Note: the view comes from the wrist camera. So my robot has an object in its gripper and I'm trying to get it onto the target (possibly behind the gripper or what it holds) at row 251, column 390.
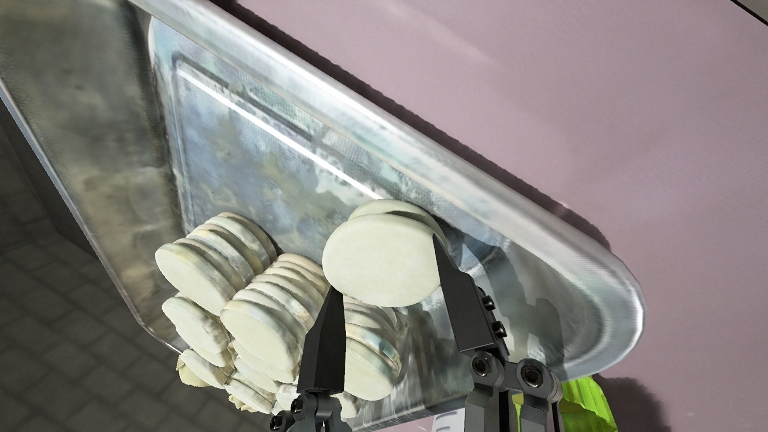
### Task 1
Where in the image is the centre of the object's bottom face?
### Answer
[384, 260]
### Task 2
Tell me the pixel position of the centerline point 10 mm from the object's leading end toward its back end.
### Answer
[383, 272]
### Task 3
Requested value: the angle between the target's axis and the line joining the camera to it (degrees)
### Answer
44
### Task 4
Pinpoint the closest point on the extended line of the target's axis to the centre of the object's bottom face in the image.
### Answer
[383, 266]
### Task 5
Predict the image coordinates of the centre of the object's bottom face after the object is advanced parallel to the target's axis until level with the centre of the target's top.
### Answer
[391, 246]
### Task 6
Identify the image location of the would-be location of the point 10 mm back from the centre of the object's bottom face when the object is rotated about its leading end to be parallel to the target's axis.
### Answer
[378, 271]
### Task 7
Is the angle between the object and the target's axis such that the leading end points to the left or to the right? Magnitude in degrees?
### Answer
15° left
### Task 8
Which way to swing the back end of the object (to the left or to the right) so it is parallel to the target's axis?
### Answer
Left
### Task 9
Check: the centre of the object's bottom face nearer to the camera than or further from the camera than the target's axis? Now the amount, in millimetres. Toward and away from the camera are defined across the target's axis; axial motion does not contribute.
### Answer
5.3 mm nearer
